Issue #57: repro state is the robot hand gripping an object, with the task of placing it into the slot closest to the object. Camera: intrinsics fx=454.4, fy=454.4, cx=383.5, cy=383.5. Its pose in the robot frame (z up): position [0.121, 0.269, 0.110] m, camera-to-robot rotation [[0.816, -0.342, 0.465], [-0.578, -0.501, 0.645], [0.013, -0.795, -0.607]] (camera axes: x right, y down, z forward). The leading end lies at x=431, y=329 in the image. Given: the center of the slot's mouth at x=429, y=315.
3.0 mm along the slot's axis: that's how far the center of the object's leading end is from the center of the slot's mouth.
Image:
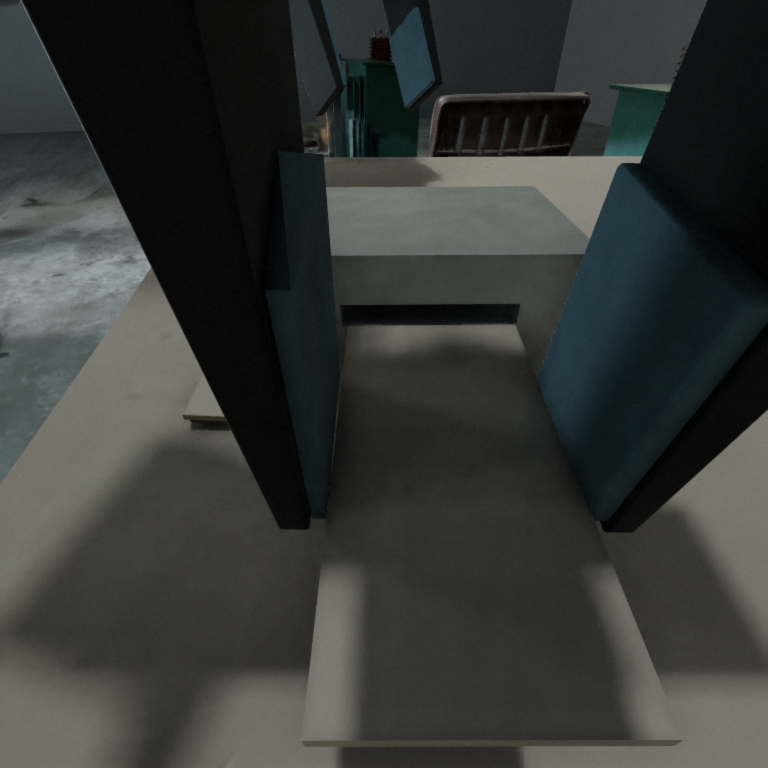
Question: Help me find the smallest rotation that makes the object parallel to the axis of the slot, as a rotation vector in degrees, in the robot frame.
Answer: [-2, 2, 1]
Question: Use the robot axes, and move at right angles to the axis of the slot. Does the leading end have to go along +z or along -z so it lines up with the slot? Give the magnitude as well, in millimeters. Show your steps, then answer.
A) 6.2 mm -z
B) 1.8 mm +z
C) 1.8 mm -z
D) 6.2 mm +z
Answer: Move right ≈ 0.3 mm, along [0.80, -0.55, 0.23]
Move farther from the camera ≈ -1.8 mm, along [0.19, -0.13, -0.97]
z: 0.3 × 0.23 + -1.8 × -0.97 = 1.8 mm
Final answer: B
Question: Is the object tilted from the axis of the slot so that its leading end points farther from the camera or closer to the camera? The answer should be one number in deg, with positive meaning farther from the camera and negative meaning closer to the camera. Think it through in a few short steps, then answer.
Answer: Leading end at x=431, y=329
50 mm back along its center line: x=460, y=536
If it were straight, that would be at x=467, y=526
The difference has a component of 9.6 px farther from the camera
At about 4.5 px/mm, that's 9.6 / 4.5 = 2.1 mm
Its rear end leans asin(2.1 / 50) = 2° that way, so its leading end points closer to the camera
Final answer: -2
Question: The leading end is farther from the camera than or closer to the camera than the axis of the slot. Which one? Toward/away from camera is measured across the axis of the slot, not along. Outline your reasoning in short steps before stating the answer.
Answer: Leading end at x=431, y=329, slot at x=429, y=315
Gap along the axis ≈ 3.0 mm
Pushed straight in, it lands at x=429, y=322
Its miss has a component of 7.3 px farther from the camera
Scale that way ≈ 3.95 px/mm
Offset = 7.3 / 3.95 = 1.8 mm
Final answer: farther
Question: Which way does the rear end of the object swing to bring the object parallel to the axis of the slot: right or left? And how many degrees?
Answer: 1° right
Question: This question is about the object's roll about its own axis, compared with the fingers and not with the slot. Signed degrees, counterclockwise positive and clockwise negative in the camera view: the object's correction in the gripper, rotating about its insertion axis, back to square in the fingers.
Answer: -2°
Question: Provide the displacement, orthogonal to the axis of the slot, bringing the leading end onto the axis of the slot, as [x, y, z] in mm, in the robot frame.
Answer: [-0.1, 0.1, 1.9]
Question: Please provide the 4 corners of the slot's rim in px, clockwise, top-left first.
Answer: x=340, y=305, x=520, y=303, x=516, y=325, x=341, y=326
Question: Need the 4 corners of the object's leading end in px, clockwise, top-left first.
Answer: x=347, y=325, x=515, y=324, x=513, y=333, x=348, y=334
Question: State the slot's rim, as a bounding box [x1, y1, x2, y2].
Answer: [340, 303, 520, 326]
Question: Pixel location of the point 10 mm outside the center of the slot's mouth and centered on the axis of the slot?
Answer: x=434, y=339
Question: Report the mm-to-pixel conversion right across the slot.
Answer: 4.6
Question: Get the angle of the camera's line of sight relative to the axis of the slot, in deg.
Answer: 29
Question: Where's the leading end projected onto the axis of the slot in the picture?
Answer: x=431, y=322
